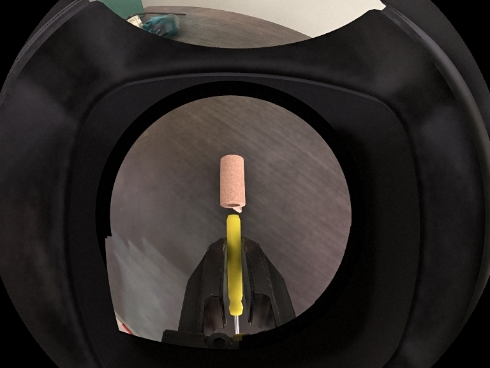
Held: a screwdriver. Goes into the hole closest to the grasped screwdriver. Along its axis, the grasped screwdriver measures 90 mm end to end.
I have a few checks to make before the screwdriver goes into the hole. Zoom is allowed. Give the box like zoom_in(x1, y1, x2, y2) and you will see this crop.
zoom_in(180, 180, 280, 280)
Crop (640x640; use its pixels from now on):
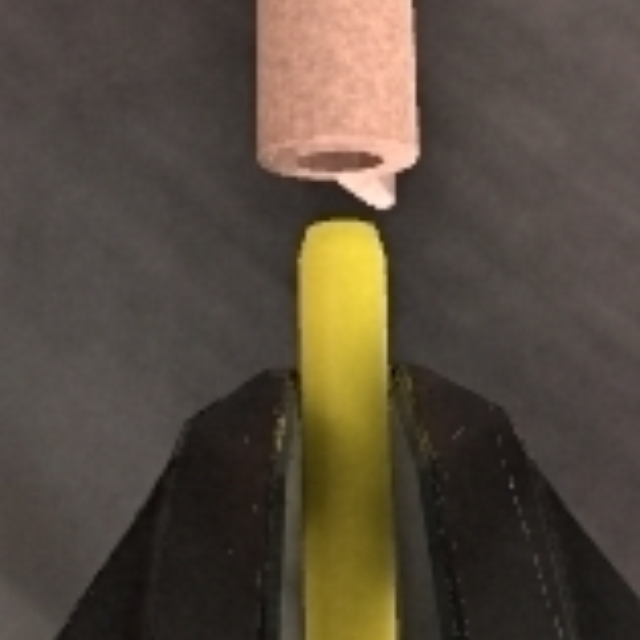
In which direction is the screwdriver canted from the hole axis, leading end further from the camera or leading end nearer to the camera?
Further
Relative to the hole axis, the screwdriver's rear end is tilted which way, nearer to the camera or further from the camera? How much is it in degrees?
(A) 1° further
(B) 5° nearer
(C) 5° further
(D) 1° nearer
B
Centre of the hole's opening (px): (338, 161)
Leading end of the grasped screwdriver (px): (341, 228)
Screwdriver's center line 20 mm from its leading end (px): (345, 431)
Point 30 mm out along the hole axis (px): (346, 457)
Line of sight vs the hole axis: 77°
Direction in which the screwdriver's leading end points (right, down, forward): [-0.03, -0.91, 0.41]
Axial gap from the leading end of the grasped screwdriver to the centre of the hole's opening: 7.4 mm
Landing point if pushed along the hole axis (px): (339, 155)
